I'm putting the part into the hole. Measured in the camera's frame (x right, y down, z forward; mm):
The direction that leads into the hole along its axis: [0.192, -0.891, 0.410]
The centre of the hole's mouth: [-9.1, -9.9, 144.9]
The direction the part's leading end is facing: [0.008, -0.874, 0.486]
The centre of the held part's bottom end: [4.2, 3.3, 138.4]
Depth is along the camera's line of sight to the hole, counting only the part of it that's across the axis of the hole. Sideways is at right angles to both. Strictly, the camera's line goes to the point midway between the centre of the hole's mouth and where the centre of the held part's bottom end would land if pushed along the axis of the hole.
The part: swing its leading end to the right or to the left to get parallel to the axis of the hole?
Right
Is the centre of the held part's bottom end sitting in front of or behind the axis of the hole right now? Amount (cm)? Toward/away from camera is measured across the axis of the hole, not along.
In front, 0.21 cm
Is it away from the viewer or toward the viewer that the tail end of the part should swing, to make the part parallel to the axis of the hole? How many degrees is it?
Away, 5.6°
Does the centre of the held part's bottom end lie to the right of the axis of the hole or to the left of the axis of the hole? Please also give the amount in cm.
Right, 1.58 cm
